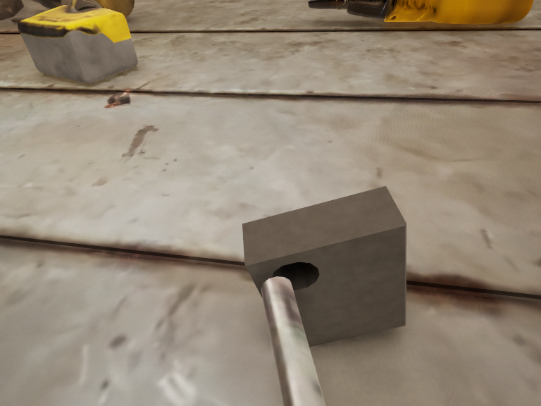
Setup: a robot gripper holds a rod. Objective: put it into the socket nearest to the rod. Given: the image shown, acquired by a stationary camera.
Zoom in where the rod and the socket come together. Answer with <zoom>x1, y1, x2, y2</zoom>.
<zoom>200, 200, 340, 340</zoom>
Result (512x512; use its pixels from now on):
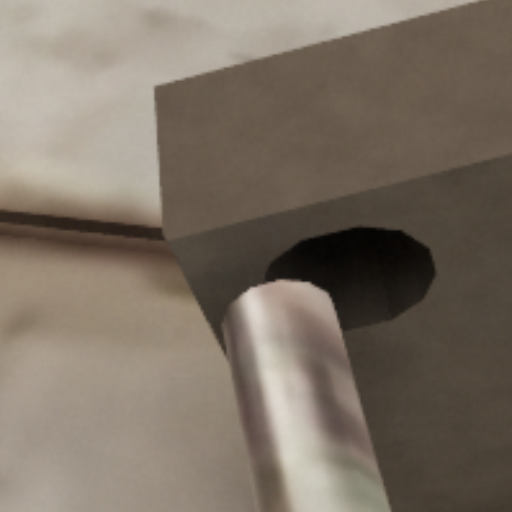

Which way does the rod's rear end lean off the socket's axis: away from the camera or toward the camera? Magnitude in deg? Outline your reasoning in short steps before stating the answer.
Leading end at (279, 316)
10 mm back along its center line: (294, 422)
If it were straight, that would be at (294, 427)
The difference has a component of 4.9 px toward the camera
At about 6.98 px/mm, that's 4.9 / 6.98 = 0.7 mm
Its rear end leans asin(0.7 / 10) = 4° that way, so its leading end points away from the camera
Answer: toward, 4°

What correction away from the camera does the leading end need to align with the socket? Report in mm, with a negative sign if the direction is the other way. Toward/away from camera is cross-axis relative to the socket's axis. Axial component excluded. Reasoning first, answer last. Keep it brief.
Leading end at (279, 316), socket at (348, 281)
Gap along the axis ≈ 5.3 mm
Pushed straight in, it lands at (272, 264)
Its miss has a component of 29.5 px toward the camera
Scale that way ≈ 7.05 px/mm
Offset = 29.5 / 7.05 = 4.2 mm
Answer: 4.2
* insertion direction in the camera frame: [-0.10, -0.66, 0.74]
